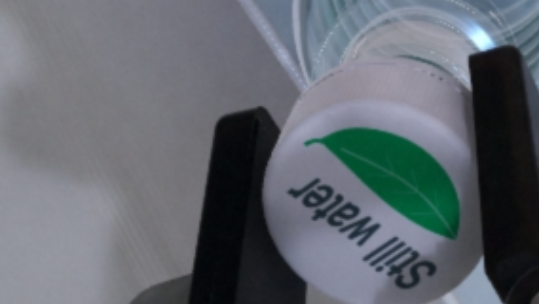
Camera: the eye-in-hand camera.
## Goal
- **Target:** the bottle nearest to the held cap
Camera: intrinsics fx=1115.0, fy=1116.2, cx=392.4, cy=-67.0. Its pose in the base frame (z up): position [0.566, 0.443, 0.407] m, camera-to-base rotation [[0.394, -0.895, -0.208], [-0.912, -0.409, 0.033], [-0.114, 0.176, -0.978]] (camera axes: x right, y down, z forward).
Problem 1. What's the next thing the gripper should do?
Tilt the held cap's rear end 5.1 deg toward the viewer, pivoting on its leading end. Shift the held cap 3.9 mm toward the viewer. Then push it straight on.
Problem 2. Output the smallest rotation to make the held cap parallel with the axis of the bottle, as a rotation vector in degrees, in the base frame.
[0, 5, 0]
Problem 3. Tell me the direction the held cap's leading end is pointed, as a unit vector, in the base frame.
[0.09, 0.01, -1.00]
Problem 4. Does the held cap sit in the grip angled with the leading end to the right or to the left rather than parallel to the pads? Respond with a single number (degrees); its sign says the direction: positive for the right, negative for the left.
-0.7
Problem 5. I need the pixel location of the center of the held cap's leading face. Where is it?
(391, 159)
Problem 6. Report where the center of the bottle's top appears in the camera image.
(404, 125)
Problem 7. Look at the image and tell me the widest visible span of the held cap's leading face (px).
223
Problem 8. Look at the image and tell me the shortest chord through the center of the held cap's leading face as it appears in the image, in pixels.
199
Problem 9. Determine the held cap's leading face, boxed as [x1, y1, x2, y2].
[282, 55, 502, 257]
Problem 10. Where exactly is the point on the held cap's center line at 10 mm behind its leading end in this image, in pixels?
(381, 191)
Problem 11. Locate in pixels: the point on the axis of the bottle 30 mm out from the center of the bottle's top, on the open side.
(378, 208)
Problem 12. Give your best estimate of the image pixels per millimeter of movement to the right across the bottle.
6.6
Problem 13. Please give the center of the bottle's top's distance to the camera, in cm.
17.1 cm
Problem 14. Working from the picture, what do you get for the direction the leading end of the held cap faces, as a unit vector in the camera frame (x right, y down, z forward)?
[0.14, -0.26, 0.96]
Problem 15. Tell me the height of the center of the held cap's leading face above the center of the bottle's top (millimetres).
4.4
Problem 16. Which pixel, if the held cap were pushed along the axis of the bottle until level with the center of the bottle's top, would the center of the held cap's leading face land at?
(394, 148)
